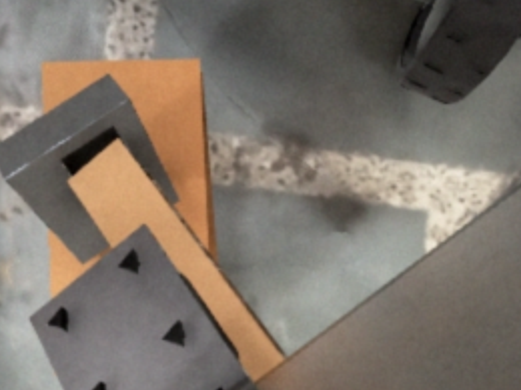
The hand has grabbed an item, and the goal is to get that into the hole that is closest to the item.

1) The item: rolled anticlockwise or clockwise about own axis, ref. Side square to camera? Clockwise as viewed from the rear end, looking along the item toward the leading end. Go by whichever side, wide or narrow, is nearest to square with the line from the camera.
anticlockwise

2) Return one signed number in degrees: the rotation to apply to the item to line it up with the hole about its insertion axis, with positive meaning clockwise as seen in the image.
10

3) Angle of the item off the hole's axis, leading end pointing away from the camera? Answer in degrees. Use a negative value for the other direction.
-12

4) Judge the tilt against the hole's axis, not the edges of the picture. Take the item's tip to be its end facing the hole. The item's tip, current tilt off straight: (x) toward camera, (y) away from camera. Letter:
x
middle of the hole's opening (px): (102, 165)
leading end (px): (108, 174)
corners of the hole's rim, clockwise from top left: (58, 160), (116, 123), (142, 170), (90, 203)
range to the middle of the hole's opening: 22.6 cm
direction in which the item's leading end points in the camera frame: [-0.55, -0.77, 0.31]
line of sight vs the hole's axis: 40 deg
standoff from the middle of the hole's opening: 6 mm
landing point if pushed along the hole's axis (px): (103, 166)
